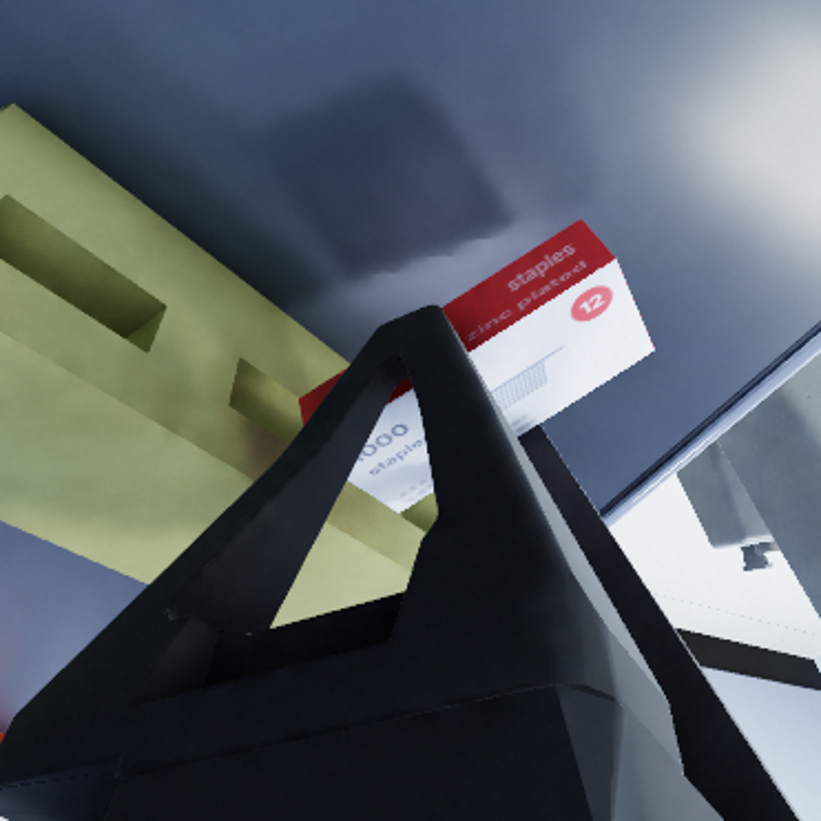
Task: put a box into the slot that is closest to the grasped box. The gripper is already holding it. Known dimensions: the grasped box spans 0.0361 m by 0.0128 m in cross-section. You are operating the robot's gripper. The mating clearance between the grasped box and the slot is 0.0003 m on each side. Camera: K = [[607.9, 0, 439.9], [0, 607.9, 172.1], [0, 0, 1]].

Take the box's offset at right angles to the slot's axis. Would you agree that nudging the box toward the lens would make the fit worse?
Yes

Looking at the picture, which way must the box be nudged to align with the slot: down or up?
Up

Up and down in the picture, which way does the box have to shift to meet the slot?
Up

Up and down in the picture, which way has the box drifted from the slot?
Down

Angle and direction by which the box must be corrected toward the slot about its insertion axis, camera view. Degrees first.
11° clockwise

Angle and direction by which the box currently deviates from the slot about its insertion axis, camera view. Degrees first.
11° counterclockwise

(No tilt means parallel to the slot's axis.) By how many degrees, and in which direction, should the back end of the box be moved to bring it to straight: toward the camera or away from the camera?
13°, toward the camera

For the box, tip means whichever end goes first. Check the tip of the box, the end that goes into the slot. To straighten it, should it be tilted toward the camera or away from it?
Away from it

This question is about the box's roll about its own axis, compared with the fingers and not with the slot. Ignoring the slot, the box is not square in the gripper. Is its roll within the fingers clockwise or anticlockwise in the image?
Anticlockwise
